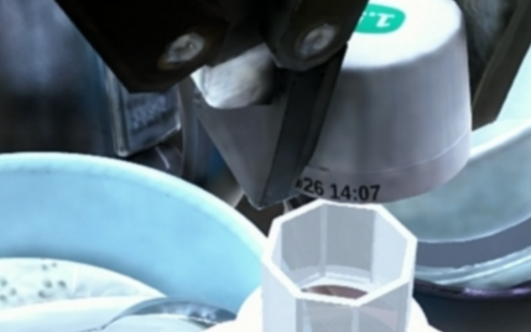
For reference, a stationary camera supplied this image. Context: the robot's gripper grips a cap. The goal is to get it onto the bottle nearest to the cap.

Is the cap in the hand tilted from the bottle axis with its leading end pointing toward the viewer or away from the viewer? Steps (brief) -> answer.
If it were straight, the cap would be seen about 50° from end-on
It's seen about 57° from end-on
Its rear end leans 57 - 50 = 7° away from the viewer, so its leading end points toward the viewer
Answer: Toward
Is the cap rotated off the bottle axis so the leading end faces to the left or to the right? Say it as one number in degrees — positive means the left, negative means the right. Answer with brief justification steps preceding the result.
Leading end at (367, 146)
20 mm back along its center line: (362, 29)
If it were straight, that would be at (373, 38)
The difference has a component of 11.1 px to the left
At about 7.01 px/mm, that's 11.1 / 7.01 = 1.6 mm
Its rear end leans asin(1.6 / 20) = 5° that way, so its leading end points to the right
Answer: -5
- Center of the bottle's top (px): (339, 249)
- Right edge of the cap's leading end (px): (471, 144)
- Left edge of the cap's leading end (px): (264, 149)
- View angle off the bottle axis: 46°
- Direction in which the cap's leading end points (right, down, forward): [0.06, 0.80, 0.60]
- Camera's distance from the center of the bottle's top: 21.8 cm
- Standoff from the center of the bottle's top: 19.7 mm
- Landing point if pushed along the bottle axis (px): (362, 240)
